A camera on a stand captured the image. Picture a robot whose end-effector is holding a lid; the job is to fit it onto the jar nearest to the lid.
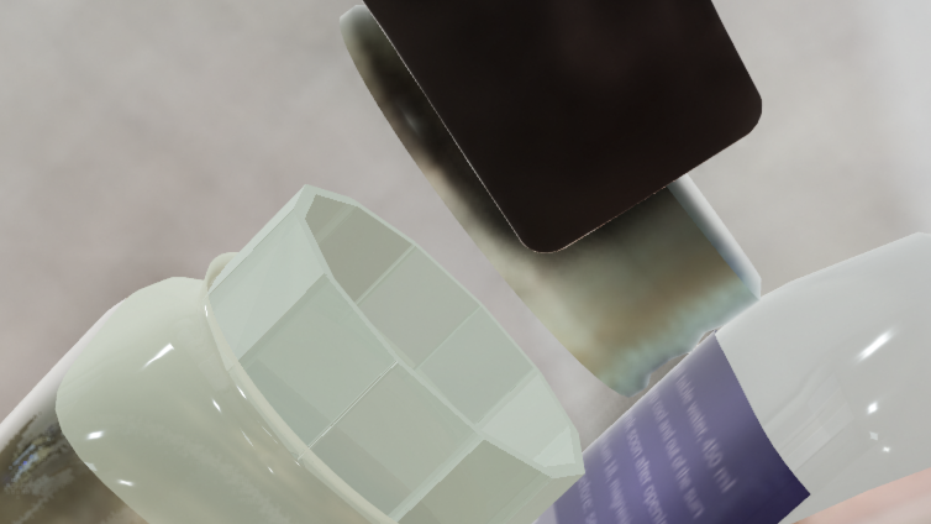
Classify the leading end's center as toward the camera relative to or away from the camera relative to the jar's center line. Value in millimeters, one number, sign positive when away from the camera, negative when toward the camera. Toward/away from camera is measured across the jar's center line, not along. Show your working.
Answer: Leading end at (492,206), jar at (445,328)
Gap along the axis ≈ 12.0 mm
Pushed straight on, it lands at (405,293)
Its miss has a component of 3.9 px toward the camera
Scale that way ≈ 2.57 px/mm
Offset = 3.9 / 2.57 = 1.5 mm
=> -1.5
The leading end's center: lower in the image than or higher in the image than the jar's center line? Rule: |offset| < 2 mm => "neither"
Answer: Higher
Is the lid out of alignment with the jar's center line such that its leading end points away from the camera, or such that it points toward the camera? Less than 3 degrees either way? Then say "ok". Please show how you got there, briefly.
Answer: If it were straight, the lid would be seen about 80° from end-on
It's seen about 82° from end-on
Its rear end leans 82 - 80 = 2° away from the camera, so its leading end points toward the camera
=> ok
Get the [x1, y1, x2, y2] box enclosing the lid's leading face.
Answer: [339, 16, 633, 399]
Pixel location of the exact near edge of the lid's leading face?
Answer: (460,231)
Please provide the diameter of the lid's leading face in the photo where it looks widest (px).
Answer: 479 px
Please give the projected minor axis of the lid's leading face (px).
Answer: 68 px
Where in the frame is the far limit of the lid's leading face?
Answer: (515,188)
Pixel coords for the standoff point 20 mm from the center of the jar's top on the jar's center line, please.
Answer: (590,185)
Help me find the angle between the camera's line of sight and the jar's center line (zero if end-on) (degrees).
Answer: 76 degrees
